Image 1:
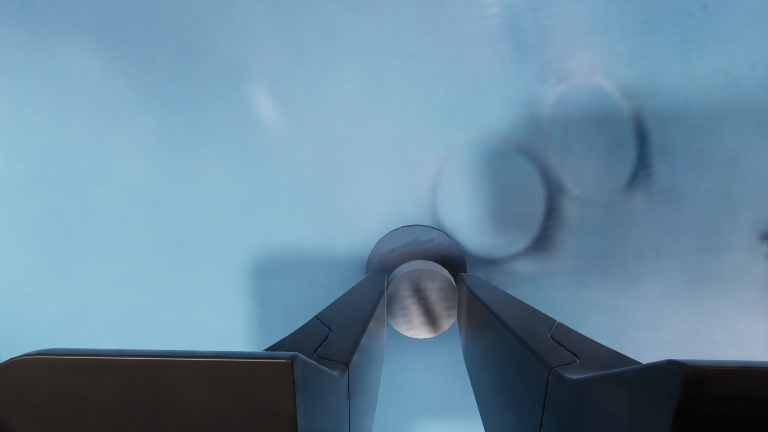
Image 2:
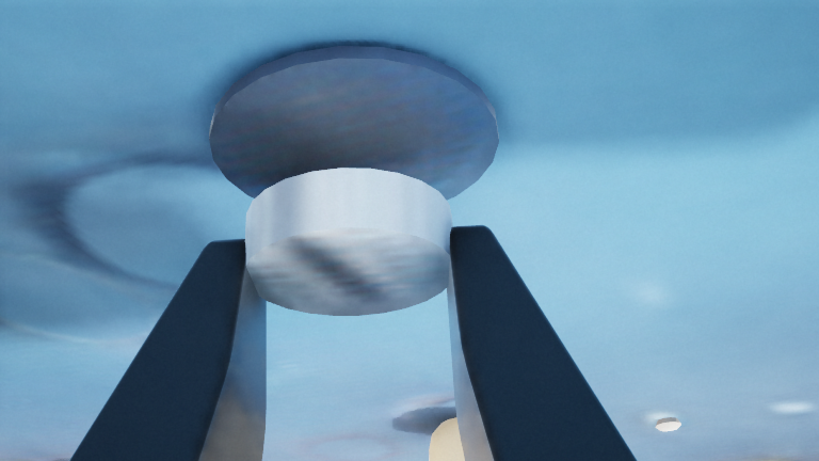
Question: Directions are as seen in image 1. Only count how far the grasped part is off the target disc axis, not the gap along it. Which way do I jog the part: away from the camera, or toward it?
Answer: toward
